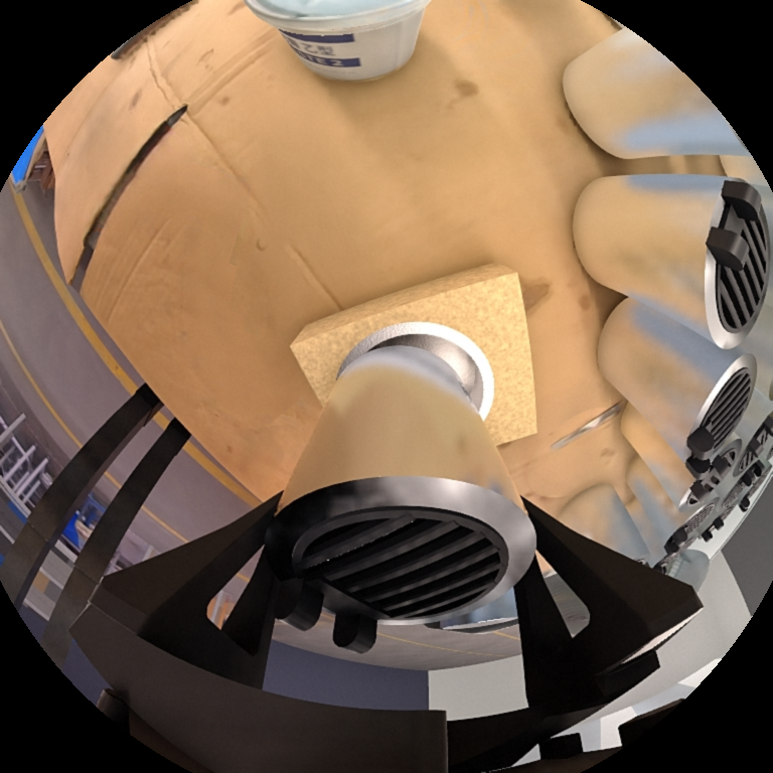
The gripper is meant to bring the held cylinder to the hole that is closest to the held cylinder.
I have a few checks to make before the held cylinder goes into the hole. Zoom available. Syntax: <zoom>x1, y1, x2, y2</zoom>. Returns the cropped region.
<zoom>180, 200, 650, 670</zoom>
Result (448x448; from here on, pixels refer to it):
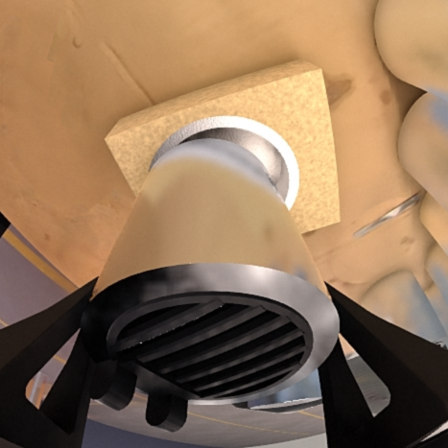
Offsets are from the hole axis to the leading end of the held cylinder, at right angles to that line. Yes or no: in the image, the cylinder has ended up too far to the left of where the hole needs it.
Yes
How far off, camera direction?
5 mm too far from the camera.
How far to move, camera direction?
5 mm toward the camera.
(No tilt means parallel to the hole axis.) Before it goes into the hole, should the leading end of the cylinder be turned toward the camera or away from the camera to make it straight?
toward
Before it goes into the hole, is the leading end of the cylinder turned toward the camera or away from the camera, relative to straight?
away
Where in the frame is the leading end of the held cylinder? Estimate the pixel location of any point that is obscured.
(208, 203)
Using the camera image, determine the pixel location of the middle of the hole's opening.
(224, 189)
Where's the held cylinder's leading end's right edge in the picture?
(274, 199)
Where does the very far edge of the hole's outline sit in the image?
(225, 238)
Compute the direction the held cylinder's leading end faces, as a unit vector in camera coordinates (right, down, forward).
[0.03, -0.38, 0.92]
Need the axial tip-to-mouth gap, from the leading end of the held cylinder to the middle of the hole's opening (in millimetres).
7
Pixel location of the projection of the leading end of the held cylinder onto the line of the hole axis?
(224, 196)
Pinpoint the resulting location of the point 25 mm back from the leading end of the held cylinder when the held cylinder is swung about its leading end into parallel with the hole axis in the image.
(208, 229)
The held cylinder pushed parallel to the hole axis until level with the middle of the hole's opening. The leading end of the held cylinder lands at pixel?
(208, 196)
